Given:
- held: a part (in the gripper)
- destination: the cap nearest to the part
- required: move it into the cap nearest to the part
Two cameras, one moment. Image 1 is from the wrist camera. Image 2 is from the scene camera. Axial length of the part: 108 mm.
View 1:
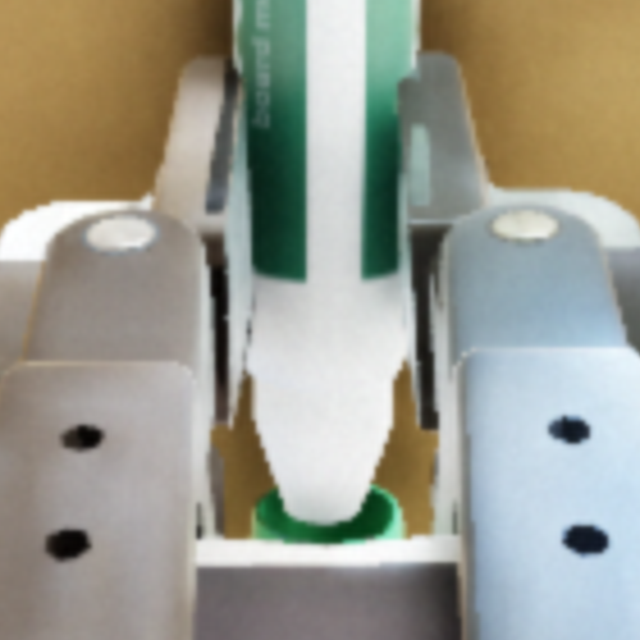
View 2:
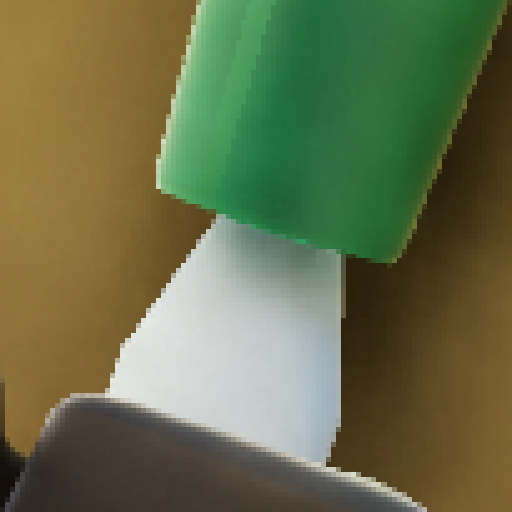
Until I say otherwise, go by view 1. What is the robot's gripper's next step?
It's lined up and straight, so push it straight in.
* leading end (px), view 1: (322,506)
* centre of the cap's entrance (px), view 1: (327,510)
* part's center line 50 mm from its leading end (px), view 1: (325,44)
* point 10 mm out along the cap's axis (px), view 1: (328,425)
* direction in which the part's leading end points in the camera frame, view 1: [0.00, 0.95, 0.31]
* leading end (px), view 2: (281,232)
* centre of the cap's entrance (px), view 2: (274,224)
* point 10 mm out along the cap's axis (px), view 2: (223,374)
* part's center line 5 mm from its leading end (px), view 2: (256,307)
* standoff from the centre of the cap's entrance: 0.3 mm
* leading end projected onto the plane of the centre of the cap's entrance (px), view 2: (282,227)
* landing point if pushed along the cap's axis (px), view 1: (322,508)
